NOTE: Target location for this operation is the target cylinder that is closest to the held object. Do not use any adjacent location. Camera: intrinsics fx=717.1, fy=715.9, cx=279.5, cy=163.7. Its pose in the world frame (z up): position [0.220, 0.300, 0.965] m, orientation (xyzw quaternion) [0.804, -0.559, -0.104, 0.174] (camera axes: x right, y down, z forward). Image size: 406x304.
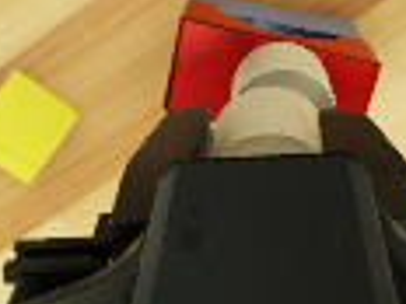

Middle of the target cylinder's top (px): (284, 122)
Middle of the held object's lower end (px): (270, 139)
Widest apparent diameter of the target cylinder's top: 110 px
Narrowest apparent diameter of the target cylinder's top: 102 px
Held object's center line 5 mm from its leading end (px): (270, 147)
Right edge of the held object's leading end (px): (326, 135)
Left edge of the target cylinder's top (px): (229, 125)
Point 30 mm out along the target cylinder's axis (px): (288, 168)

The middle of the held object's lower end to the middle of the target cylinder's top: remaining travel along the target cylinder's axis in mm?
Hard to tell from this far: about 0 to 12 mm. A closer look would help.
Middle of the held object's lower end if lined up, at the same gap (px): (285, 131)

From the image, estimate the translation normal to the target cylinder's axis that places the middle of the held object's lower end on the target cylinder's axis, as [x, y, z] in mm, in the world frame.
[3.1, -2.7, 0.0]

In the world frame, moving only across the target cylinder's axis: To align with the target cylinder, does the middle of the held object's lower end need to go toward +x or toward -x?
+x

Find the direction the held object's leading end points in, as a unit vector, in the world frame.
[0.04, 0.00, -1.00]

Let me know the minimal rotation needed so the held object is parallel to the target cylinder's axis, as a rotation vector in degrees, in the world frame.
[0, 2, 0]

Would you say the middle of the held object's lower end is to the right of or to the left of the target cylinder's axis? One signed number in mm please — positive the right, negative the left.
-3.8

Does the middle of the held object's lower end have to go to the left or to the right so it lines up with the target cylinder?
Right
